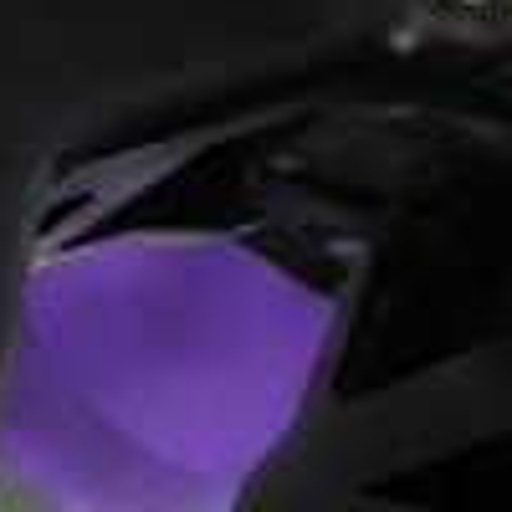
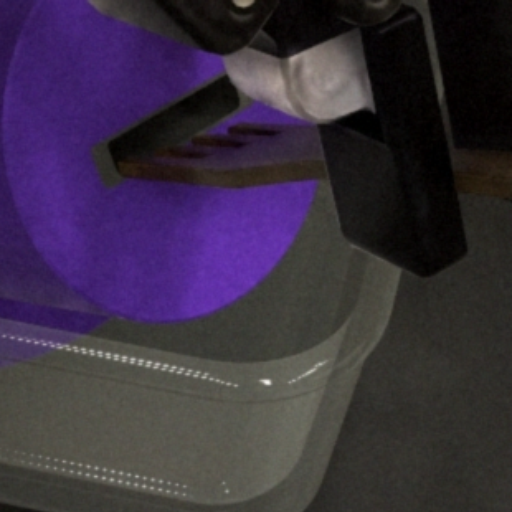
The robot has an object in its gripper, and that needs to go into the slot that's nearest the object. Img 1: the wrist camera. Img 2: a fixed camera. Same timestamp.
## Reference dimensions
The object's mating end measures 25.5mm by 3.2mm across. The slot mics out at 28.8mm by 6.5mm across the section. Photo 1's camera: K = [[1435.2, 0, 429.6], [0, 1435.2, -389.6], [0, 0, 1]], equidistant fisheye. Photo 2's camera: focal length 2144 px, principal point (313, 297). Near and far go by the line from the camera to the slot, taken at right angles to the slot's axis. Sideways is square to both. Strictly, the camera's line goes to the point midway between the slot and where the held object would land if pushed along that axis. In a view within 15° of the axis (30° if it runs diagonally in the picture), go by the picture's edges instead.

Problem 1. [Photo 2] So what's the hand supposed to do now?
Swing the object's tail end 11° to the far side, pivoting on its leading end. Twist it 10° counterclockwise, as seen from its tail end. Move the object 4 mm toward the top of the picture. Then slide it straight in.
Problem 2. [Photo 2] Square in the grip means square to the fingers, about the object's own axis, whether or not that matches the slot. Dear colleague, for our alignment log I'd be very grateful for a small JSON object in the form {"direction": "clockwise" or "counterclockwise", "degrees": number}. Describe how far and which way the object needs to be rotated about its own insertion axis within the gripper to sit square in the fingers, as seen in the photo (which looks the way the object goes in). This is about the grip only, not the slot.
{"direction": "counterclockwise", "degrees": 8}
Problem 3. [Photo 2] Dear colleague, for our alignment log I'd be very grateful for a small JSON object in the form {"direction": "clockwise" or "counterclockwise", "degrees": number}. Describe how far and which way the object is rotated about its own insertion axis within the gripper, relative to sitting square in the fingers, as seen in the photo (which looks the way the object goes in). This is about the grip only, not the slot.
{"direction": "clockwise", "degrees": 8}
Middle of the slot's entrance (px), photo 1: (258, 230)
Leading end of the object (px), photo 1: (292, 213)
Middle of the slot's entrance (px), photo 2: (176, 124)
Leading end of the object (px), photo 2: (181, 149)
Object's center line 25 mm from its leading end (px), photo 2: (249, 154)
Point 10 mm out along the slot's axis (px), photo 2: (211, 126)
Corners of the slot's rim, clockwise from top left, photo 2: (106, 143), (230, 71), (242, 106), (119, 178)
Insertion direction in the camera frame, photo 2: [-0.65, -0.09, 0.76]
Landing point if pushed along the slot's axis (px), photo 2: (172, 148)
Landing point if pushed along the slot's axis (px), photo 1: (284, 220)
